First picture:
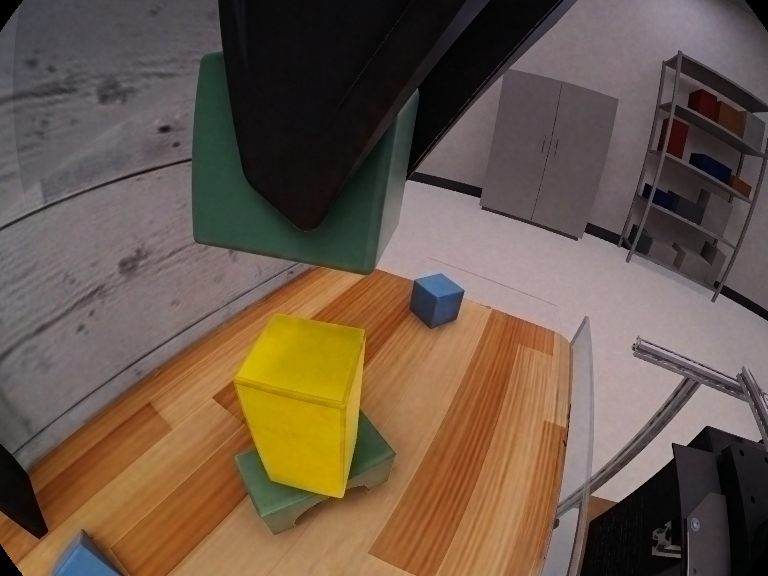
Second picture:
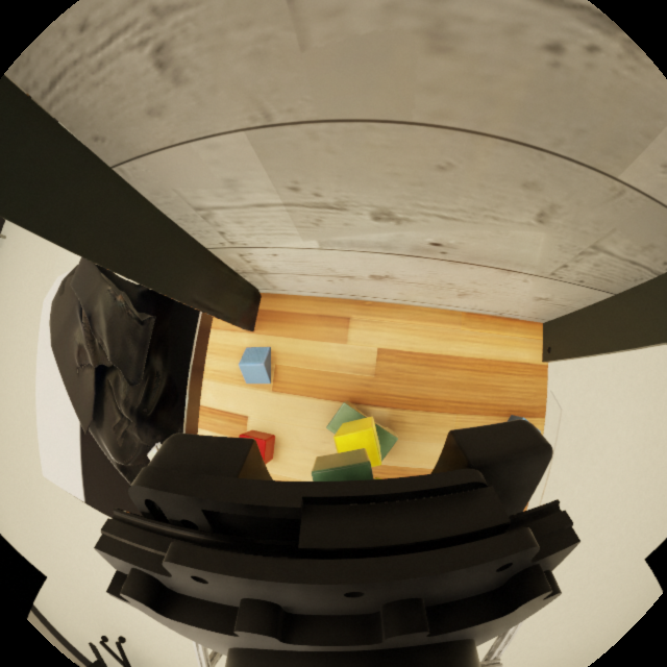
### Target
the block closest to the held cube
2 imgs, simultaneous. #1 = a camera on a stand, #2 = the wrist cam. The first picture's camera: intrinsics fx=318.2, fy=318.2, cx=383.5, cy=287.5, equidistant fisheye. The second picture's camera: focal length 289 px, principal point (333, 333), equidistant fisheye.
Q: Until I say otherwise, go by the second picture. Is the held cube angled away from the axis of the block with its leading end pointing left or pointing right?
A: left
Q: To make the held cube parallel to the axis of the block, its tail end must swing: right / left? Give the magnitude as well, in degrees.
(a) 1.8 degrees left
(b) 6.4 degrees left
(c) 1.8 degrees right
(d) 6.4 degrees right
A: b
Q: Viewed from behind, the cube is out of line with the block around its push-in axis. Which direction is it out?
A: Clockwise
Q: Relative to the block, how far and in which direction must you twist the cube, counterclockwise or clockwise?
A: Twist it 2.6° counterclockwise.
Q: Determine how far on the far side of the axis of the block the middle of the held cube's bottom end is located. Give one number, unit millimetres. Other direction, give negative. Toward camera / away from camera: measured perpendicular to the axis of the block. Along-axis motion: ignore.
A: 7
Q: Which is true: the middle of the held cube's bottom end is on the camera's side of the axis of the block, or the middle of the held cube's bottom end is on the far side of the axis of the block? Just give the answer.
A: far side
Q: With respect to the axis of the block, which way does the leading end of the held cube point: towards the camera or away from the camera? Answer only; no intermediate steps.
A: away
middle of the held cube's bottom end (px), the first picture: (308, 233)
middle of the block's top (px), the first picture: (303, 352)
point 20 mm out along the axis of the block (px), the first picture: (299, 286)
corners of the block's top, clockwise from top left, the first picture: (274, 311), (366, 328), (345, 406), (230, 378)
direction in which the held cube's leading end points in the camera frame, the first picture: [-0.14, 0.89, 0.43]
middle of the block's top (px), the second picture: (357, 451)
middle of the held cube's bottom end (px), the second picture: (345, 475)
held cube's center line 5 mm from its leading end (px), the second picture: (345, 477)
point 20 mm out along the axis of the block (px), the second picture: (355, 458)
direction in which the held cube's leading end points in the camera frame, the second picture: [0.02, 0.16, 0.99]
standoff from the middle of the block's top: 36 mm
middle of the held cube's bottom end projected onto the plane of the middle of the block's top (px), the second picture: (350, 458)
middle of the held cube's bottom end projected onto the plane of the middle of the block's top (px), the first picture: (312, 372)
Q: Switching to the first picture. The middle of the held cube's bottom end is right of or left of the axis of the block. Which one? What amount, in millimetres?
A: right, 2 mm
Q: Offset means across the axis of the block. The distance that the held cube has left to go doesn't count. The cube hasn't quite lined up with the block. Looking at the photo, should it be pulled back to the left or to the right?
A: It should be pulled back to the left.
